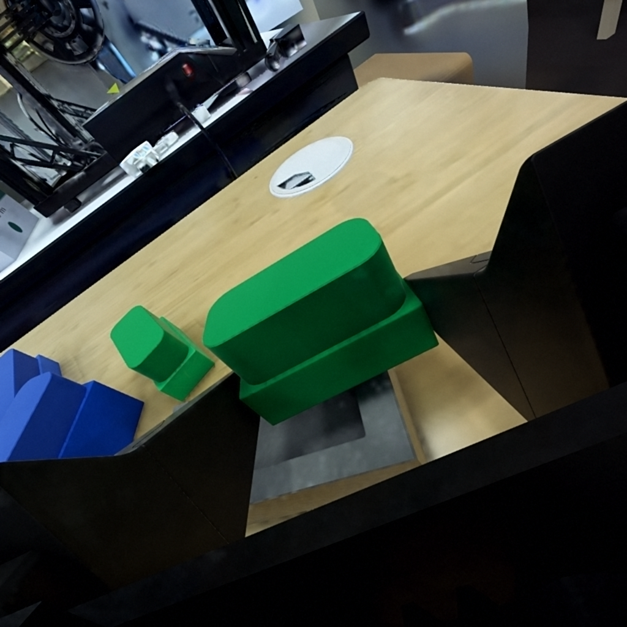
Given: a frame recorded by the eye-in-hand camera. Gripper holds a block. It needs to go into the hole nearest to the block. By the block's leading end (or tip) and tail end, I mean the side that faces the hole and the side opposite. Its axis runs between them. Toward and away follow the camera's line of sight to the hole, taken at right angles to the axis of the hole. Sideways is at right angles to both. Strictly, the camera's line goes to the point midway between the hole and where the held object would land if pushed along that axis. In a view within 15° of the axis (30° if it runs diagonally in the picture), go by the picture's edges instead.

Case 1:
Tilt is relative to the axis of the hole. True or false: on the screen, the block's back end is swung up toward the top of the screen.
True

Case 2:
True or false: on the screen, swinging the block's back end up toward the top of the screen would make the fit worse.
True

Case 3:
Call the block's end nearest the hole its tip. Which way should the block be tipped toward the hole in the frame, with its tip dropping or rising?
rising

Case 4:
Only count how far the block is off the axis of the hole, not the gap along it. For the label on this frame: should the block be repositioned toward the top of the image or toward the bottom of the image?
Bottom

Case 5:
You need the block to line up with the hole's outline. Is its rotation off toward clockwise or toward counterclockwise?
It's off toward counterclockwise.

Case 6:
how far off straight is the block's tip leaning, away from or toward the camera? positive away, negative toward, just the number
-9.9°

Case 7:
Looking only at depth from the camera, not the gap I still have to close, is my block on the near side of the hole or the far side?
It's on the near side.
